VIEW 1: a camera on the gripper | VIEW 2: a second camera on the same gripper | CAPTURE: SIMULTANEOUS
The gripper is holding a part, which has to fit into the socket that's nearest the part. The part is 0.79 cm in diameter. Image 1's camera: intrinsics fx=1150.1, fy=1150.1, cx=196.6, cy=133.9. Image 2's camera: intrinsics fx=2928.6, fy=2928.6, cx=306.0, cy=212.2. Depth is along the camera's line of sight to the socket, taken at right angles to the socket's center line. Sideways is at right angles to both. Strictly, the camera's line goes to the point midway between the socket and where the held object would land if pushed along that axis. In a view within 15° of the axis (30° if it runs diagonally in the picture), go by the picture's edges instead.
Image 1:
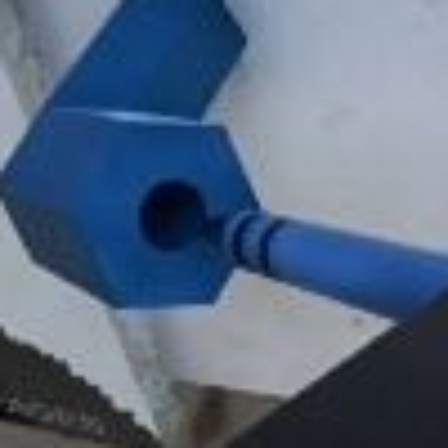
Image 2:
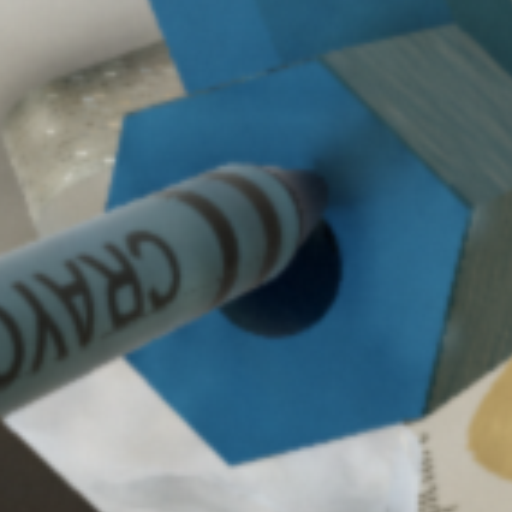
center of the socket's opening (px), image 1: [173, 216]
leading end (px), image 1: [210, 228]
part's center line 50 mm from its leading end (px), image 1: [413, 286]
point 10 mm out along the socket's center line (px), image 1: [205, 226]
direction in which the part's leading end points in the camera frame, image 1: [-0.39, -0.04, 0.92]
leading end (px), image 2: [307, 194]
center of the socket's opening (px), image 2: [271, 265]
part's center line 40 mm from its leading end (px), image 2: [59, 308]
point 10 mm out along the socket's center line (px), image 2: [223, 286]
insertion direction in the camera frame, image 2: [0.30, -0.12, 0.95]
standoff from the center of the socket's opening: 1 mm
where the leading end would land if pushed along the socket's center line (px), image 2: [311, 193]
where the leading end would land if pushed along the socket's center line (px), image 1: [208, 227]

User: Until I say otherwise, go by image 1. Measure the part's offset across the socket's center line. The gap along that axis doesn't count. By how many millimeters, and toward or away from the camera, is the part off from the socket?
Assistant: 6 mm away from the camera.

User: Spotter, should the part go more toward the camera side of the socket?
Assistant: Yes

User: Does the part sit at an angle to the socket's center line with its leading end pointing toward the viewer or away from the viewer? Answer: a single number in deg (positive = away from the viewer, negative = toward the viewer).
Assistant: +3.5

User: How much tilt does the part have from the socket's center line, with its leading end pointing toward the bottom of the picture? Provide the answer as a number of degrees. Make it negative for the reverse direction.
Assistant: +0.9
